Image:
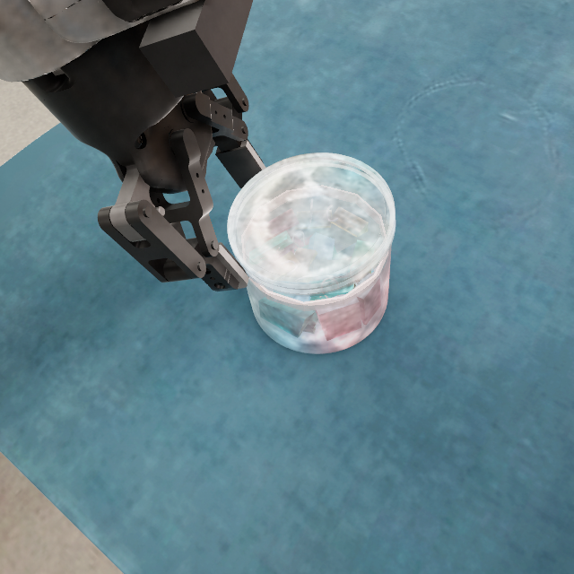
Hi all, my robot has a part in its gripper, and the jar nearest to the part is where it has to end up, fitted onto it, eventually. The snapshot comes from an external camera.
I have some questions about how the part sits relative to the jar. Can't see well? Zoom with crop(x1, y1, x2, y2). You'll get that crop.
crop(210, 120, 450, 360)
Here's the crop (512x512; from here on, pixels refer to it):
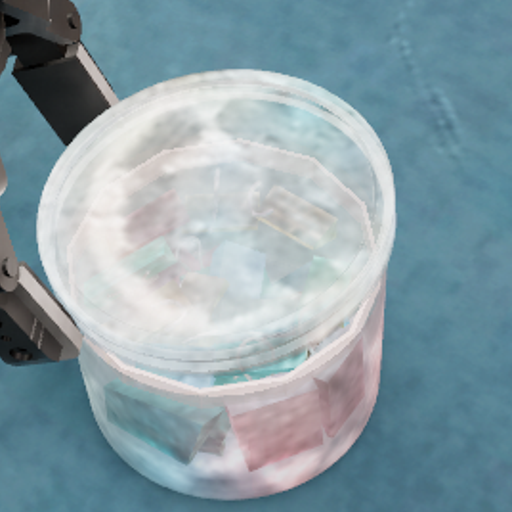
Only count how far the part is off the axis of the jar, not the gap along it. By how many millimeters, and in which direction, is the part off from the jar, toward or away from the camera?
1 mm away from the camera
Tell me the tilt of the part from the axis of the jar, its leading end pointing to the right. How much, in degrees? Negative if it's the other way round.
4
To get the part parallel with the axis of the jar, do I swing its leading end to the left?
yes
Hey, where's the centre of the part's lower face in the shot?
(217, 227)
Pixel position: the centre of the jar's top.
(221, 257)
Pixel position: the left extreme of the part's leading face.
(46, 254)
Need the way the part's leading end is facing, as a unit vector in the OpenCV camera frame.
[0.17, 0.54, 0.82]
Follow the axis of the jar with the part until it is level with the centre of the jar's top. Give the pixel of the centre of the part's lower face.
(220, 254)
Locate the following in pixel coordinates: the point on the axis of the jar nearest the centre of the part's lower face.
(218, 231)
